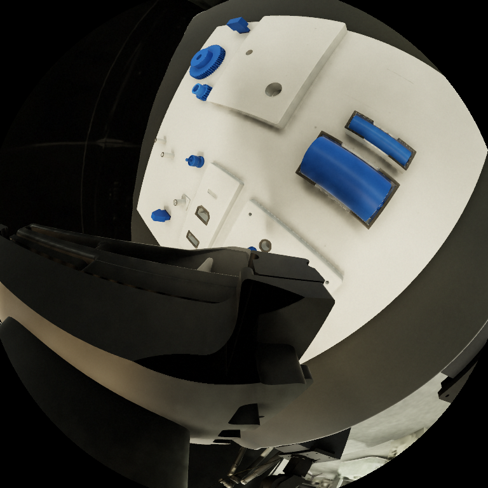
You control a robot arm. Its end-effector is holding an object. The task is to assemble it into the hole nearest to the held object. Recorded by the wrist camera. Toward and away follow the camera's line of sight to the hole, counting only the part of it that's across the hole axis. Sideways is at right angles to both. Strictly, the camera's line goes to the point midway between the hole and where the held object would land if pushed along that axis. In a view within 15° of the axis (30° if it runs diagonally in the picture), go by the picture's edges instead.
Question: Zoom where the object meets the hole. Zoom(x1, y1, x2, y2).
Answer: zoom(220, 190, 320, 290)
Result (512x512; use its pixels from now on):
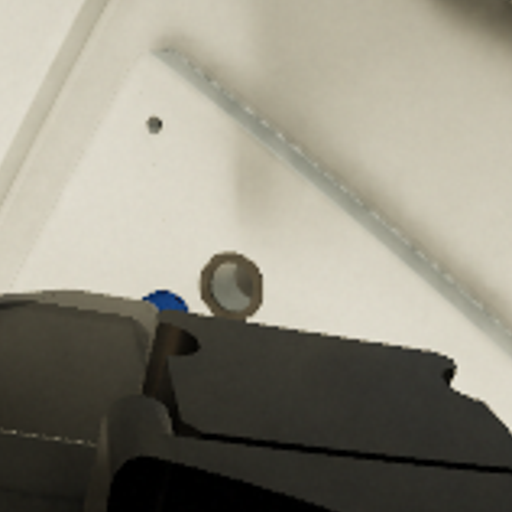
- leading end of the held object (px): x=165, y=316
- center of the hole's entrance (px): x=231, y=287
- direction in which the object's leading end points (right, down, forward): [0.42, -0.24, 0.88]
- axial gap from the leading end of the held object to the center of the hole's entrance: 26.4 mm
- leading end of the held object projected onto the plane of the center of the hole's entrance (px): x=245, y=282
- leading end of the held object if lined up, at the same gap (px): x=150, y=321

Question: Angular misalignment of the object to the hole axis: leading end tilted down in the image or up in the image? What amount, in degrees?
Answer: Hard to tell from this view: somewhere between 31° up and 1° down. I'd look again from closer, or from another side.

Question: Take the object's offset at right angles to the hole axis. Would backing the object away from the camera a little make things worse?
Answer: No

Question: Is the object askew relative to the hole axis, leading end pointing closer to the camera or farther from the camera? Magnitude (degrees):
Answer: Can't tell exactly from this view: somewhere between 11° closer and 21° farther. A closer look or another angle would help.
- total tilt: 10°
